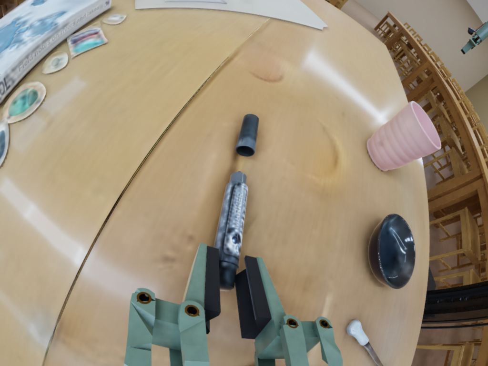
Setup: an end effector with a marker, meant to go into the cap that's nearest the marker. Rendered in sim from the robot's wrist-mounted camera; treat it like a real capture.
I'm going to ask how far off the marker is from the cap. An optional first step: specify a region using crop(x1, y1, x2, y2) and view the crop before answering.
crop(160, 100, 280, 220)
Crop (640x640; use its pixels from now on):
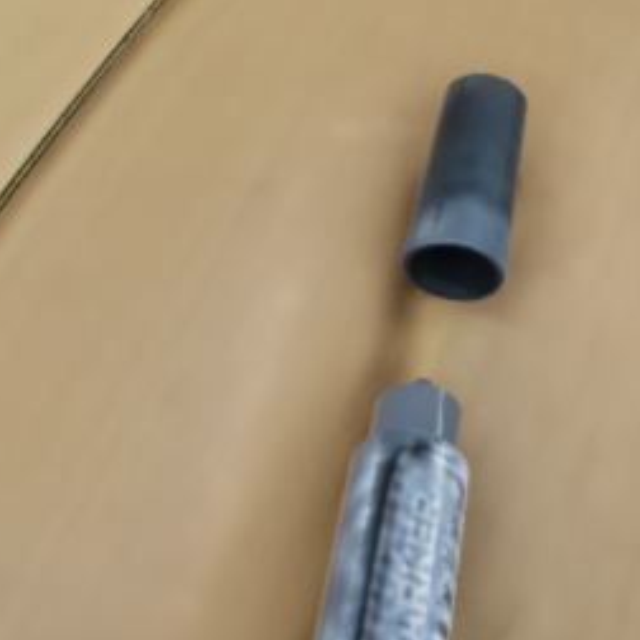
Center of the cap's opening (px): (453, 272)
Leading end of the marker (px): (424, 381)
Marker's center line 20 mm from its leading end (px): (409, 471)
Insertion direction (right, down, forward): [0.15, -0.88, 0.44]
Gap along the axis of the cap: 2.19 cm
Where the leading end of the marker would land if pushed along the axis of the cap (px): (444, 276)
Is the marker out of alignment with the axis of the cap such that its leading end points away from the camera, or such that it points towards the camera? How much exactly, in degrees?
15° away
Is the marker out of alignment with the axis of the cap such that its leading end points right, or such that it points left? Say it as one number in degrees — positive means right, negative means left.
-1
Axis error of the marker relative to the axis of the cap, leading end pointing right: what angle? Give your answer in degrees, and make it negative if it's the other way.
-1
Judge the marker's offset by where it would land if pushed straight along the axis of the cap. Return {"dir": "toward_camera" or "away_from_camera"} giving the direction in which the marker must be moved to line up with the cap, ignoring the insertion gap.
{"dir": "toward_camera"}
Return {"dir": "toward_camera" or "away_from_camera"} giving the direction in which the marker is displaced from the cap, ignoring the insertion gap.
{"dir": "away_from_camera"}
